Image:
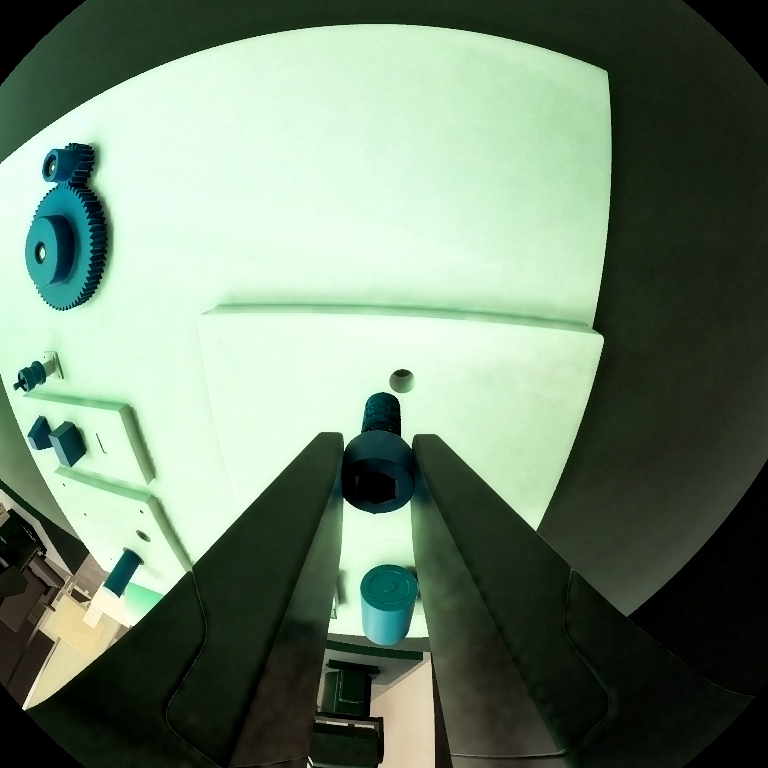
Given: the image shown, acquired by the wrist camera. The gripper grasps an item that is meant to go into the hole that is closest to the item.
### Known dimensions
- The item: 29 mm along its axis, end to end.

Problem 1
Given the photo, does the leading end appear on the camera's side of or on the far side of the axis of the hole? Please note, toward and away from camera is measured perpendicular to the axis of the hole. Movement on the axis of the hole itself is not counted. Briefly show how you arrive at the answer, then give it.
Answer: Leading end at [382, 406], hole at [402, 381]
Gap along the axis ≈ 35.0 mm
Pushed straight in, it lands at [386, 355]
Its miss has a component of 26.4 px towards the camera
Scale that way ≈ 2.75 px/mm
Offset = 26.4 / 2.75 = 9.6 mm
So: camera's side
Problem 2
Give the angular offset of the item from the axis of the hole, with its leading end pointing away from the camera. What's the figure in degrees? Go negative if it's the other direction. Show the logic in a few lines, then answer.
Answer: Leading end at [382, 406]
20 mm back along its center line: [377, 458]
If it were straight, that would be at [379, 458]
The difference has a component of 0.3 px away from the camera
At about 4.24 px/mm, that's 0.3 / 4.24 = 0.1 mm
Its rear end leans asin(0.1 / 20) = 0° that way
So: 0
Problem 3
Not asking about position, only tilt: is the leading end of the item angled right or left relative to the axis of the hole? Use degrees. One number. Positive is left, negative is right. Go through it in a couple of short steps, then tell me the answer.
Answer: Leading end at [382, 406]
20 mm back along its center line: [377, 458]
If it were straight, that would be at [379, 458]
The difference has a component of 1.7 px left
At about 5.41 px/mm, that's 1.7 / 5.41 = 0.3 mm
Its rear end leans asin(0.3 / 20) = 1° that way, so its leading end points right
So: -1
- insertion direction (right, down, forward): [0.03, -0.42, 0.91]
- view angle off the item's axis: 29 deg
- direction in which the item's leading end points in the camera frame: [0.04, -0.43, 0.90]
